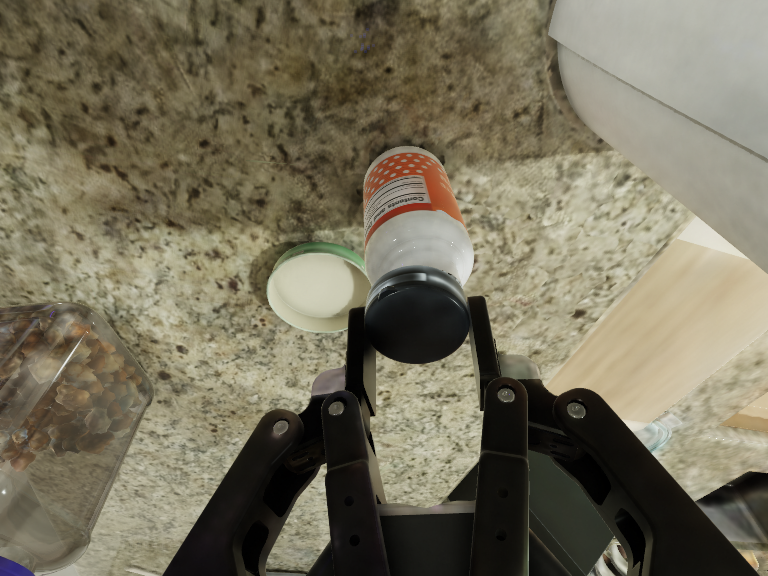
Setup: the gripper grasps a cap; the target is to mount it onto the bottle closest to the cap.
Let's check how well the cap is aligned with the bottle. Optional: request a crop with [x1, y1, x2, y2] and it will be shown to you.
[340, 250, 500, 410]
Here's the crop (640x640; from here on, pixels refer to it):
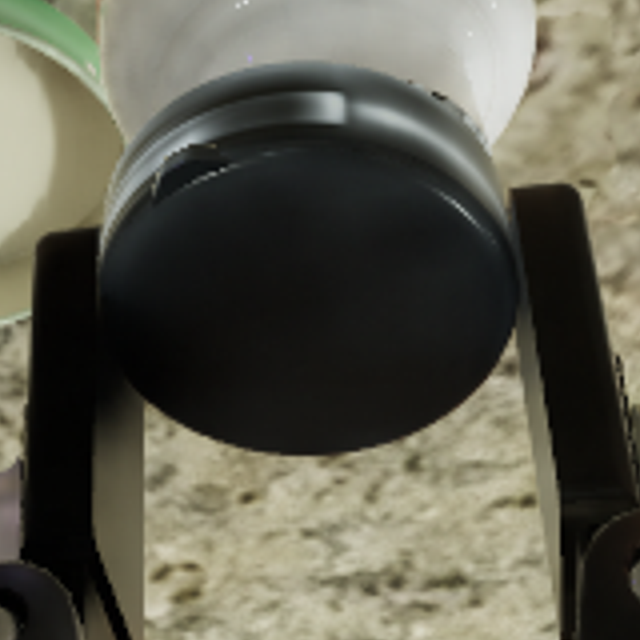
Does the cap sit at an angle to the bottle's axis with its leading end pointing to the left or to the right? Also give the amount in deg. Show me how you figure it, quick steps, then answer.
Leading end at [303, 224]
10 mm back along its center line: [305, 289]
If it were straight, that would be at [314, 294]
The difference has a component of 7.7 px to the left
At about 10.4 px/mm, that's 7.7 / 10.4 = 0.7 mm
Its rear end leans asin(0.7 / 10) = 4° that way, so its leading end points to the right
Final answer: right, 4°
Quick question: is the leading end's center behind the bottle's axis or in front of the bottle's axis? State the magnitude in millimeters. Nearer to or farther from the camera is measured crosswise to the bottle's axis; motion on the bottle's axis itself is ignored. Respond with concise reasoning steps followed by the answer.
Leading end at [303, 224], bottle at [343, 194]
Gap along the axis ≈ 5.8 mm
Pushed straight on, it lands at [297, 185]
Its miss has a component of 15.9 px toward the viewer
Scale that way ≈ 7.09 px/mm
Offset = 15.9 / 7.09 = 2.2 mm
Final answer: in front, 2.2 mm
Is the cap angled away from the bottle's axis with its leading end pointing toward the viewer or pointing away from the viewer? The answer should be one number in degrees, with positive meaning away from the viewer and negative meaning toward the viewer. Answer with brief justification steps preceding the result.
If it were straight, the cap would be seen about 44° from end-on
It's seen about 39° from end-on
Its rear end leans 44 - 39 = 5° toward the viewer, so its leading end points away from the viewer
Final answer: 5
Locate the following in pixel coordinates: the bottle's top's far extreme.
[359, 299]
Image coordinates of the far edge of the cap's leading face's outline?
[327, 367]
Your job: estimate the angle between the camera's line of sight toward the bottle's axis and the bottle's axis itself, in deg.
43°
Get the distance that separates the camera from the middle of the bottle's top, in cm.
17.4 cm
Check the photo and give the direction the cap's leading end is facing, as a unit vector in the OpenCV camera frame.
[0.04, -0.60, 0.80]
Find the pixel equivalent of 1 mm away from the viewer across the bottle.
7.0
